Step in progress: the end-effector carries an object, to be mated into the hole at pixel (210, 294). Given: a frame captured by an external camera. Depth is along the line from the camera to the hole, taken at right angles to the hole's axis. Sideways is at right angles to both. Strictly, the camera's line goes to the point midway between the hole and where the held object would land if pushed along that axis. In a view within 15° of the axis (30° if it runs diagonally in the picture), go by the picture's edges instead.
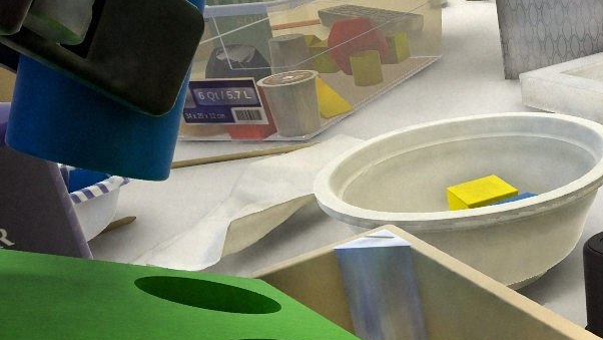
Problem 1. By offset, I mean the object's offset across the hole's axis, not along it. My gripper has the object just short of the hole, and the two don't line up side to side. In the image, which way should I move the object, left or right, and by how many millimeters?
Right, 27.1 mm
